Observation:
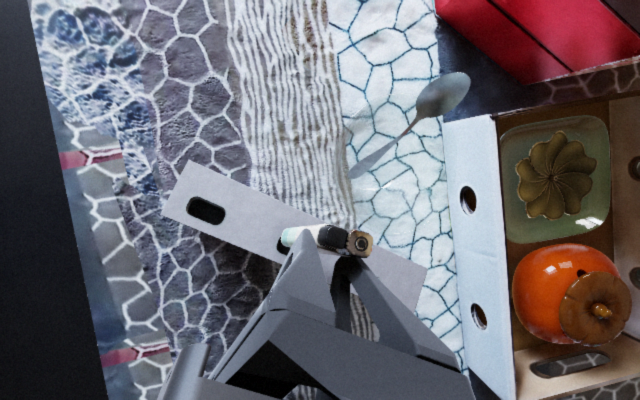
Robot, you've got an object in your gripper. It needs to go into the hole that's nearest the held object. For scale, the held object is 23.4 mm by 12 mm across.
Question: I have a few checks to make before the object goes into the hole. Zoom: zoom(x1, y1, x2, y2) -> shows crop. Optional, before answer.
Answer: zoom(250, 190, 350, 290)
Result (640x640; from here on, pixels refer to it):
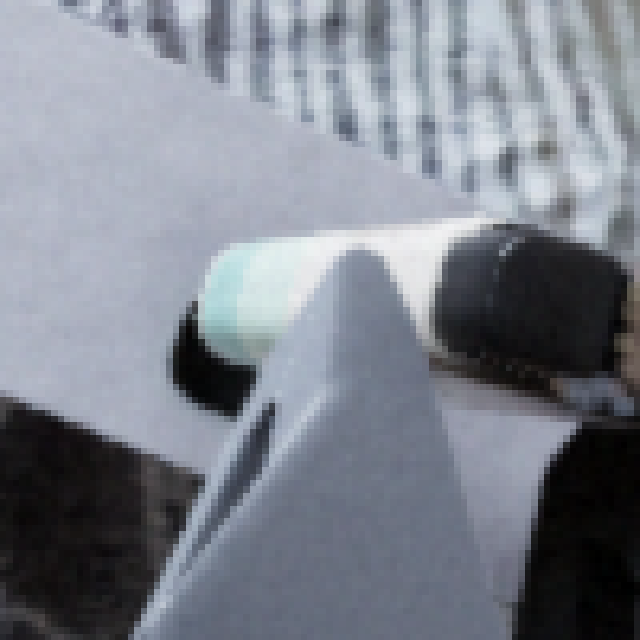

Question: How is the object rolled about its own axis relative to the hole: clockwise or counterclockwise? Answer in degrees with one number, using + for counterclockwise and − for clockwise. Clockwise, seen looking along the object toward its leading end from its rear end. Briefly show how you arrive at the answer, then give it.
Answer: Across its leading end, its midline runs from (292, 378) to (323, 264)
Matched to the hole, that would run from (285, 376) to (330, 267)
So it's rolled about 7° counterclockwise
Final answer: 7

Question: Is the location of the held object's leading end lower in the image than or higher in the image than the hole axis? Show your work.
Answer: Leading end at (308, 321), hole at (283, 374)
Gap along the axis ≈ 10.4 mm
Pushed straight in, it lands at (286, 321)
Its miss has a component of 52.8 px toward the top of the picture
Scale that way ≈ 9.43 px/mm
Offset = 52.8 / 9.43 = 5.6 mm
Final answer: Higher

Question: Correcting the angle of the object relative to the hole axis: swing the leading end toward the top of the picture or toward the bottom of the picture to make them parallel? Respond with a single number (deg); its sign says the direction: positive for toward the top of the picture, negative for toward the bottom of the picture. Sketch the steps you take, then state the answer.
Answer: Leading end at (308, 321)
50 mm back along its center line: (483, 323)
If it were straight, that would be at (446, 323)
The difference has a component of 0.1 px toward the bottom of the picture
At about 12.45 px/mm, that's 0.1 / 12.45 = 0.0 mm
Its rear end leans asin(0.0 / 50) = 0° that way
Final answer: 0

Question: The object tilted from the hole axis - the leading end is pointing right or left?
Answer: Left

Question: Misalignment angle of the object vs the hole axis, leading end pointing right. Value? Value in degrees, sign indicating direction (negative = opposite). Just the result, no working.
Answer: -4

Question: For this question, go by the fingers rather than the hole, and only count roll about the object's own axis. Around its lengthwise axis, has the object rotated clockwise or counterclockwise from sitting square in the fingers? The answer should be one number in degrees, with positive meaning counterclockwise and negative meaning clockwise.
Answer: 7
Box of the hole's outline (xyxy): [169, 287, 393, 460]
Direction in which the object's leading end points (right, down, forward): [-0.35, 0.11, 0.93]
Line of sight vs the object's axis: 17°
